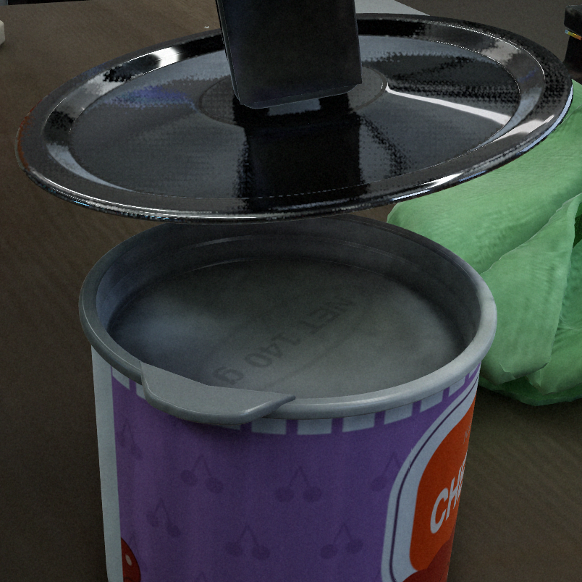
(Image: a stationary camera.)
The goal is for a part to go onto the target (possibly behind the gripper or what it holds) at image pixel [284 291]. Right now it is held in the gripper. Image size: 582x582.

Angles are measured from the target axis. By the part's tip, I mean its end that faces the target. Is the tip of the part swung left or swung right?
It's swung right.

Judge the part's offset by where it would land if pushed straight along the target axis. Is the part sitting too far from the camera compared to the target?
Yes

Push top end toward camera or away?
away
